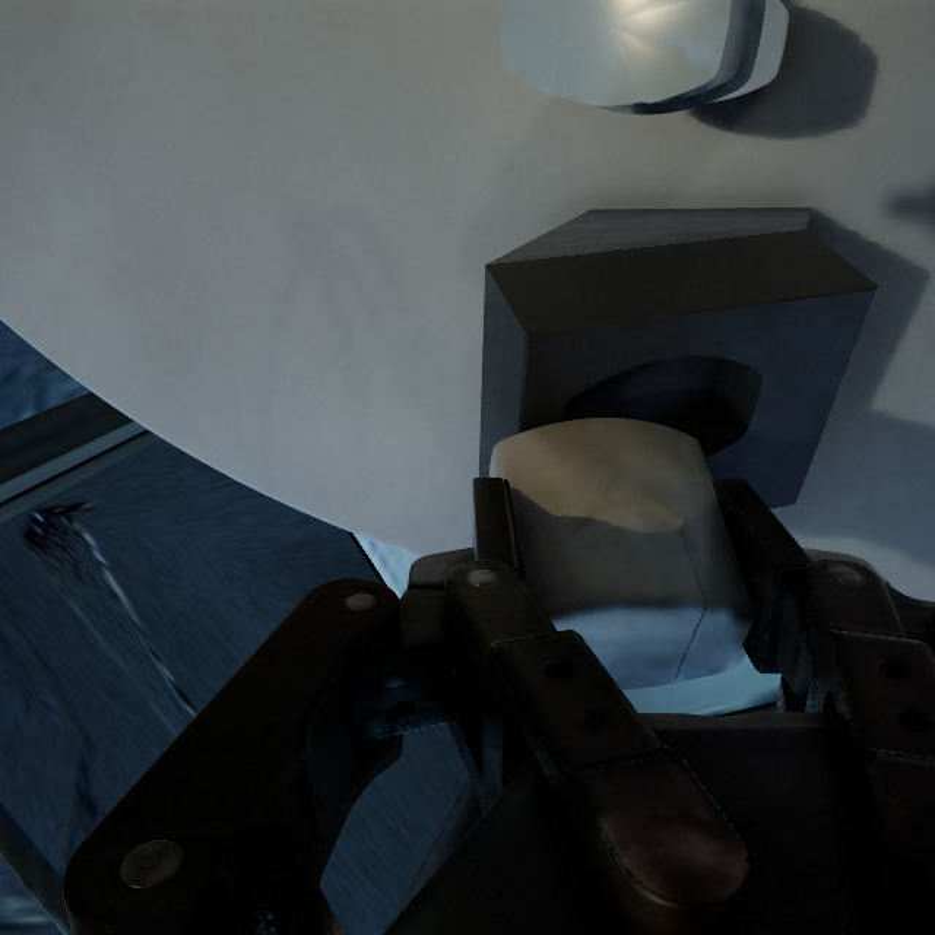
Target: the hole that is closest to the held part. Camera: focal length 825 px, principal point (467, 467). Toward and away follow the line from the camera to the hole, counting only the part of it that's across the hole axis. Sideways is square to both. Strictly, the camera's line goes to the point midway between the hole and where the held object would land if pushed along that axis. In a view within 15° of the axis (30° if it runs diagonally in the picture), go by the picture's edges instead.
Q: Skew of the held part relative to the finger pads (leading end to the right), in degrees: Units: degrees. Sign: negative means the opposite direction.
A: -1.0
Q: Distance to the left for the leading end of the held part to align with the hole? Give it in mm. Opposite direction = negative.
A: -17.8
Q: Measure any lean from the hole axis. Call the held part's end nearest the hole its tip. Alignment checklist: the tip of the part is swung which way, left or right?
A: right
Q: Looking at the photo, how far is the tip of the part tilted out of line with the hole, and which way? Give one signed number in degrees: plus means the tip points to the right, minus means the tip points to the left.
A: 13.4°
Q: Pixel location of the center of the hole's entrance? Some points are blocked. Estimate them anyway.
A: (660, 420)
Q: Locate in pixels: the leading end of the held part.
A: (592, 467)
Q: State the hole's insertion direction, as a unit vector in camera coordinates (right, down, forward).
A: [-0.25, -0.64, 0.73]
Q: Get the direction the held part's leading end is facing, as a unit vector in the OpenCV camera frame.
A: [-0.04, -0.72, 0.69]
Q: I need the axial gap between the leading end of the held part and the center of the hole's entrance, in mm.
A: 5.9
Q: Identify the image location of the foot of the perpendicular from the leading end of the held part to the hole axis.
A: (671, 436)
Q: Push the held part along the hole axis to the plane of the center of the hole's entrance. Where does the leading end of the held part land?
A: (583, 451)
